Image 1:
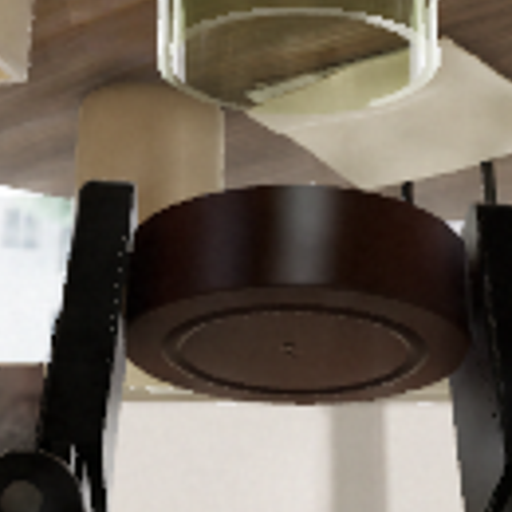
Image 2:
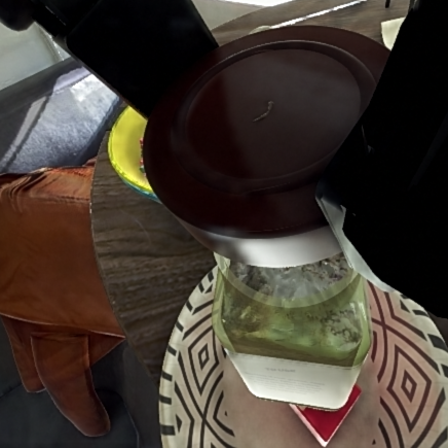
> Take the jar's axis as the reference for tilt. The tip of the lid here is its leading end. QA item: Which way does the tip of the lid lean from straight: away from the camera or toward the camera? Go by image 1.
The tip leans 10° away from the camera.
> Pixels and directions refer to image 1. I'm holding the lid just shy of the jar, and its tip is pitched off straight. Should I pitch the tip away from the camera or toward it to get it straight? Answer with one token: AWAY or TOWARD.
TOWARD
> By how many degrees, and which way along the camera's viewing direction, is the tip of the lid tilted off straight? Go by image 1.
10° away from the camera
